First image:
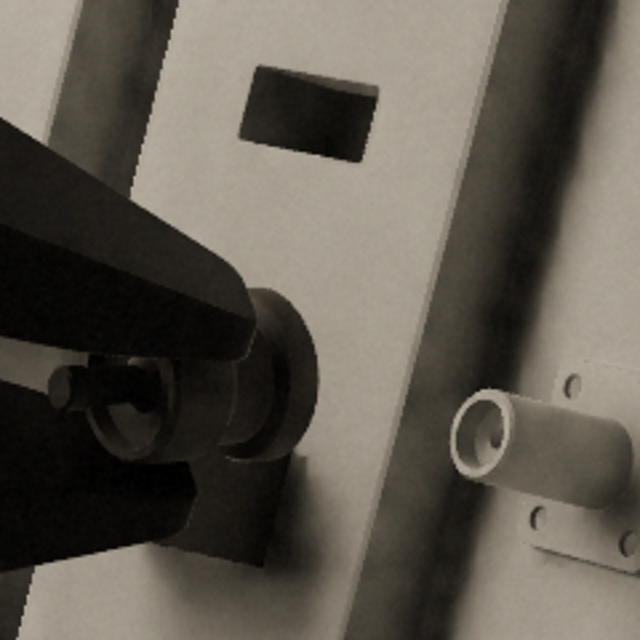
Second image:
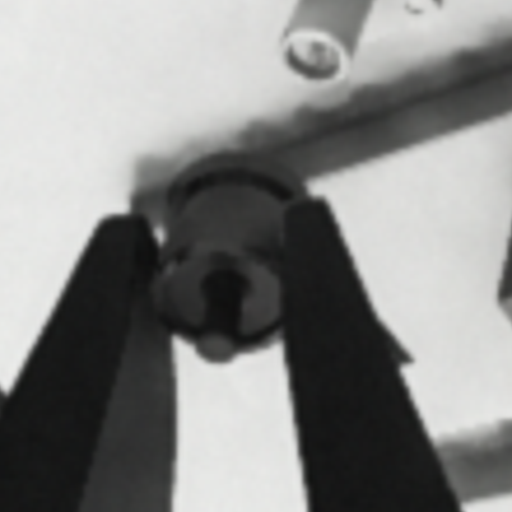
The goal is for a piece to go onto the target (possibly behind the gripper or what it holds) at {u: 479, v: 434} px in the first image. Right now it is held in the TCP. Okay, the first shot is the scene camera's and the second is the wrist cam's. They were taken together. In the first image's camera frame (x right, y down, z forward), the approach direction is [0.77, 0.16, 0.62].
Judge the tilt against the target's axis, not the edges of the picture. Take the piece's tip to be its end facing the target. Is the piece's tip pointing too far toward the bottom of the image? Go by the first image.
No
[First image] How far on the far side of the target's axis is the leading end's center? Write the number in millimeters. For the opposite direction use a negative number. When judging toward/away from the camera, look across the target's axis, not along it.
-1
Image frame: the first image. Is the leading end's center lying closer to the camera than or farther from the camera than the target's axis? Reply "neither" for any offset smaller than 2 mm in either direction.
neither
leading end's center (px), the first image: (266, 373)
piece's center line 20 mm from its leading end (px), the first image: (79, 387)
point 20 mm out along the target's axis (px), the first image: (309, 391)
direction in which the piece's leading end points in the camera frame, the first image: [0.78, -0.09, 0.61]
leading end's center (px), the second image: (241, 210)
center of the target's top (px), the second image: (312, 58)
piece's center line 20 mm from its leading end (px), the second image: (219, 335)
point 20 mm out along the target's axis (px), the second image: (264, 176)
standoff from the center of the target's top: 26 mm
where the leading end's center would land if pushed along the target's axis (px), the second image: (306, 56)
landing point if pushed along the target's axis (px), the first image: (485, 429)
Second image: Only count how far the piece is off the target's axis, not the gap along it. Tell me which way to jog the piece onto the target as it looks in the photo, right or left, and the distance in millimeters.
Right, 1 millimeter
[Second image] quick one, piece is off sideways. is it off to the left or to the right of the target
to the left
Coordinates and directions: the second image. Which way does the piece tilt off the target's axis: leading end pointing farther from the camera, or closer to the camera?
farther
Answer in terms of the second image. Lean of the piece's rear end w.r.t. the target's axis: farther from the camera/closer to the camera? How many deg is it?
closer, 12 degrees
